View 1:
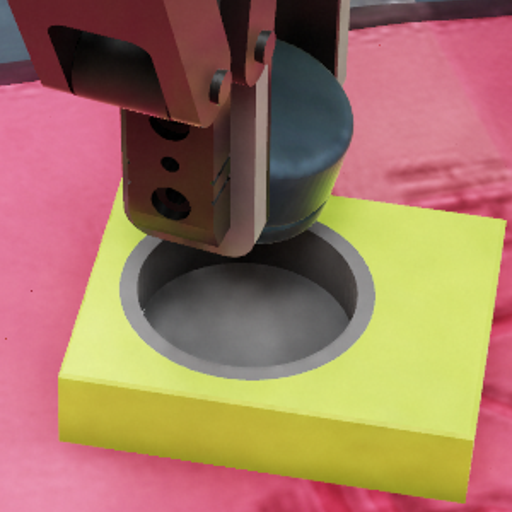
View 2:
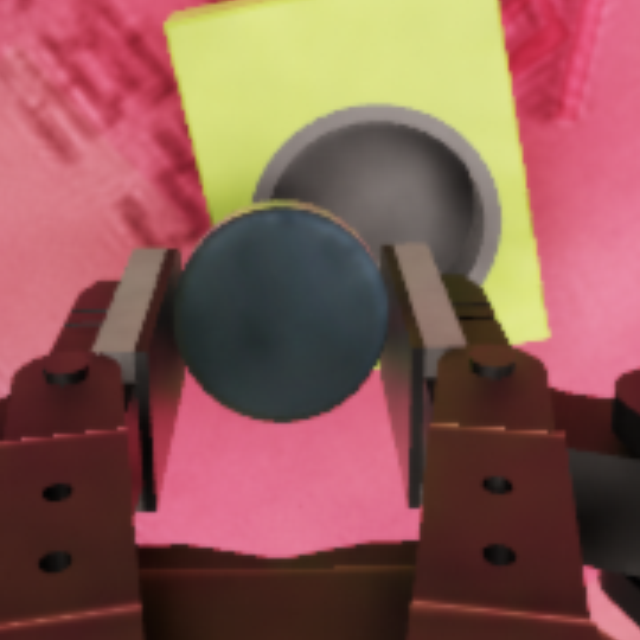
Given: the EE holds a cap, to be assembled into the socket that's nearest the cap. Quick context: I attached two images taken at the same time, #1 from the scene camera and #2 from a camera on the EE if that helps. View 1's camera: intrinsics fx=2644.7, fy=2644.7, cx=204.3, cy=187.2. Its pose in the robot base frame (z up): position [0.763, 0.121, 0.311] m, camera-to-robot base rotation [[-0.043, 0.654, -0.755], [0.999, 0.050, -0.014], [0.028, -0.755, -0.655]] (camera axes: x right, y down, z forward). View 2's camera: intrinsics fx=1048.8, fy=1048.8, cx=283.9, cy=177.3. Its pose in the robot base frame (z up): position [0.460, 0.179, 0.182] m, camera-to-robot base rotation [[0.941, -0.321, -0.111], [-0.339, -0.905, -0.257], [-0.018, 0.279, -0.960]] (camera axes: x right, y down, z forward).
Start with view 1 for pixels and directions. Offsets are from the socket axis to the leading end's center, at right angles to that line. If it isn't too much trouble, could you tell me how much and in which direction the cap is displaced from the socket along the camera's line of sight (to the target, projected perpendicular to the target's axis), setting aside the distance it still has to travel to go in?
17 mm away from the camera

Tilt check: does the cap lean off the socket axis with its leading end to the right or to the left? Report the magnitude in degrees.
14 deg left

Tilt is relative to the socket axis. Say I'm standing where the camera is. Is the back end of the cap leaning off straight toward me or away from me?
Toward
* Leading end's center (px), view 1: (234, 170)
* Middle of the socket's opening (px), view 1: (247, 289)
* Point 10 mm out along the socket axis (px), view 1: (249, 243)
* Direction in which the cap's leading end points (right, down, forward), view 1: [-0.27, 0.65, 0.71]
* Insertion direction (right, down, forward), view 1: [-0.03, 0.75, 0.66]
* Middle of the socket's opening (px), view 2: (375, 227)
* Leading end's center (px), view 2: (281, 300)
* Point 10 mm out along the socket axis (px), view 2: (379, 248)
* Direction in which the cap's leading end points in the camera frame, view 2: [0.00, -0.01, 1.00]
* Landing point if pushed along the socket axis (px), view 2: (282, 276)
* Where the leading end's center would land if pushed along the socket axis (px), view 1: (232, 217)

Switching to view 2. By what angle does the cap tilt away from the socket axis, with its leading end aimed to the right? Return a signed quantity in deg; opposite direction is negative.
-2
